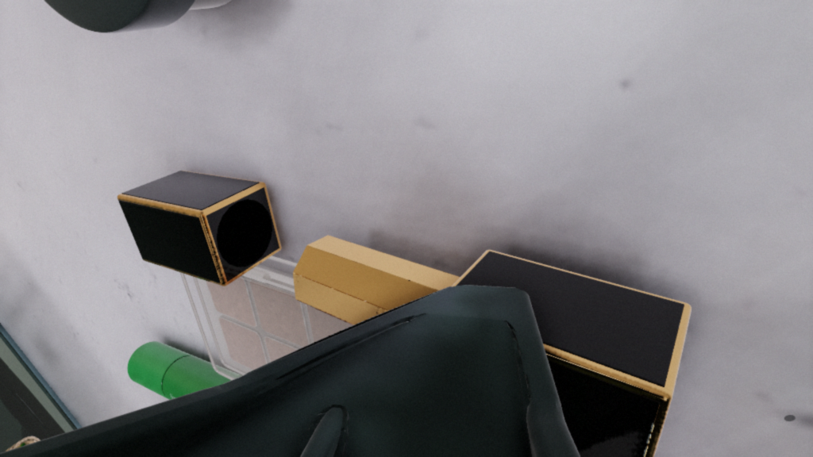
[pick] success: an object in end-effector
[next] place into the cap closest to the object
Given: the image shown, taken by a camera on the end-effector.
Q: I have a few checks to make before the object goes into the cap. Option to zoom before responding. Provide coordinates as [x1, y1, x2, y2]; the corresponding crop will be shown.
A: [90, 90, 440, 440]
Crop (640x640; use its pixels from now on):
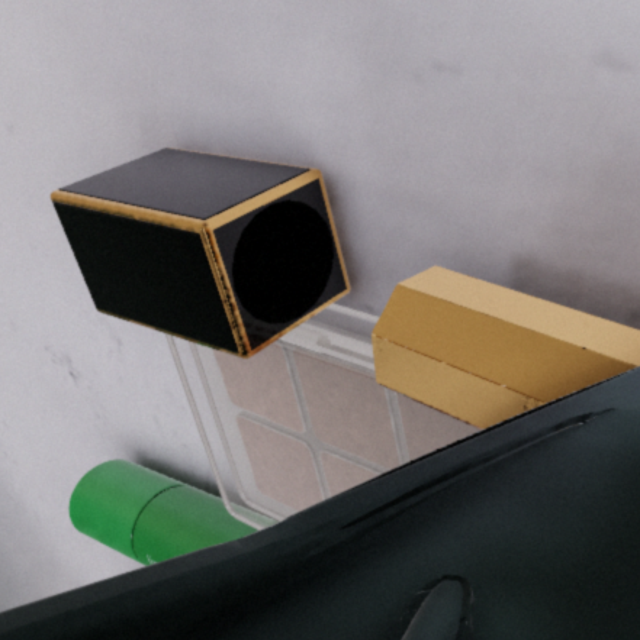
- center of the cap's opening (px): (285, 262)
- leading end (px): (421, 331)
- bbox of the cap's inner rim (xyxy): [231, 200, 333, 323]
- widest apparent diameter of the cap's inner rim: 126 px
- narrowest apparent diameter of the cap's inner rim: 98 px
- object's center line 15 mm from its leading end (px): (514, 366)
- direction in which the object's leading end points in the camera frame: [-0.82, -0.23, 0.52]
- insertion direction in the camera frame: [-0.86, -0.15, 0.49]
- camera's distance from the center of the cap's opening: 13.2 cm
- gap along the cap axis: 31.1 mm
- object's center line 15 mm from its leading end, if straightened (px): (518, 357)
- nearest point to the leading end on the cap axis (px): (448, 299)
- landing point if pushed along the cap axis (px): (257, 289)
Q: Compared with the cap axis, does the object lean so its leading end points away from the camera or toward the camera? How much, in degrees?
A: 1.6 deg away
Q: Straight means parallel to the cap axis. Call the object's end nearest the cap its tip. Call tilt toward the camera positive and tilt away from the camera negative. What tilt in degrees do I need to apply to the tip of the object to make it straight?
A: +1.6°
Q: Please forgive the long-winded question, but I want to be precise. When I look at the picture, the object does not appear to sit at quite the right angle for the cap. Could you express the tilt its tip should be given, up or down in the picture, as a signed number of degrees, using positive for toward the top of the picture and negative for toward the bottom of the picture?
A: -4.7°
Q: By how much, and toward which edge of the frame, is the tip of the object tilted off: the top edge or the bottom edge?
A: 4.7° toward the top edge
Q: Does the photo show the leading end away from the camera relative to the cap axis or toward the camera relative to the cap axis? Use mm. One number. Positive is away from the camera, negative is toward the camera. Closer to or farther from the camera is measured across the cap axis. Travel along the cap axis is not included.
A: -3.7
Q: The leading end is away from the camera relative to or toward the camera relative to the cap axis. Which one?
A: toward
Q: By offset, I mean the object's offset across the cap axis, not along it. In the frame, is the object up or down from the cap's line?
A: It's down from the line in the frame.
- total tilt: 5.0 deg
